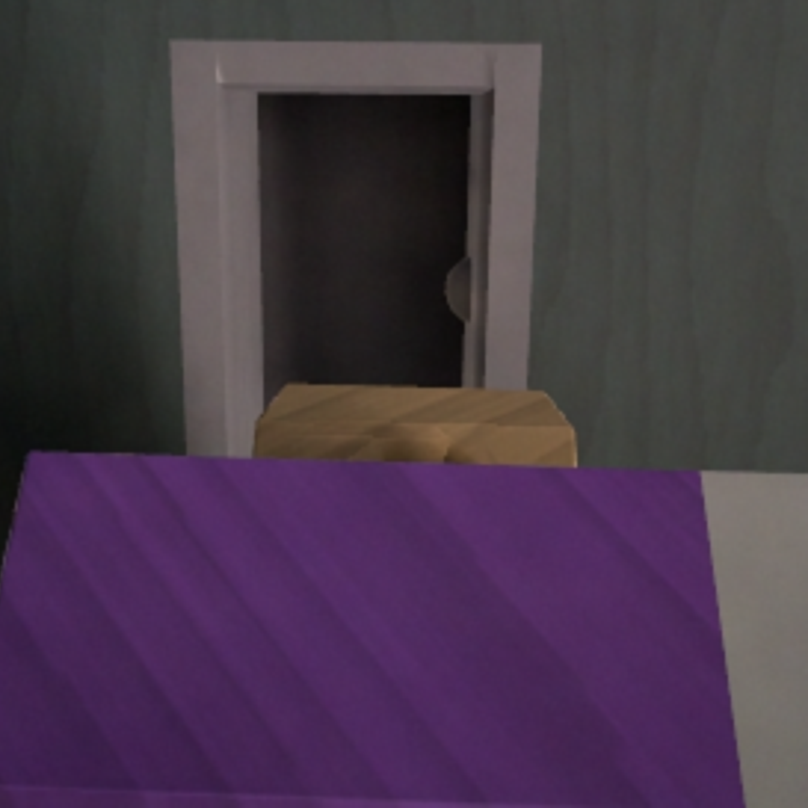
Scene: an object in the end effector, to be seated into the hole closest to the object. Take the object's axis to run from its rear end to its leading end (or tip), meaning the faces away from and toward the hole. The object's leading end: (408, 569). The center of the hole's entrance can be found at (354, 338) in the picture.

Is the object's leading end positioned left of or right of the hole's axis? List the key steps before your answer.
Leading end at (408, 569), hole at (354, 338)
Gap along the axis ≈ 28.7 mm
Pushed straight in, it lands at (412, 367)
Its miss has a component of 58.8 px right
Scale that way ≈ 12.37 px/mm
Offset = 58.8 / 12.37 = 4.8 mm
Answer: right
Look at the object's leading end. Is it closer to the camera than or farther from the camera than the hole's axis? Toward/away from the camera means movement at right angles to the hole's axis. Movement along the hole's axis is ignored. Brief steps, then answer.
Leading end at (408, 569), hole at (354, 338)
Gap along the axis ≈ 28.7 mm
Pushed straight in, it lands at (412, 367)
Its miss has a component of 26.2 px farther from the camera
Scale that way ≈ 11.03 px/mm
Offset = 26.2 / 11.03 = 2.4 mm
Answer: farther
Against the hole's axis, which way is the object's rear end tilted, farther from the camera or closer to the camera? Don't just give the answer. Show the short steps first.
If it were straight, the object would be seen about 34° from end-on
It's seen about 55° from end-on
Its rear end leans 55 - 34 = 21° farther from the camera, so its leading end points closer to the camera
Answer: farther
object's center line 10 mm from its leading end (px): (406, 705)
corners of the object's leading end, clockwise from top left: (276, 375), (554, 382), (514, 724), (293, 717)
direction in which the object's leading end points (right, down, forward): [0.05, -0.69, 0.72]
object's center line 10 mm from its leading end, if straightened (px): (407, 663)
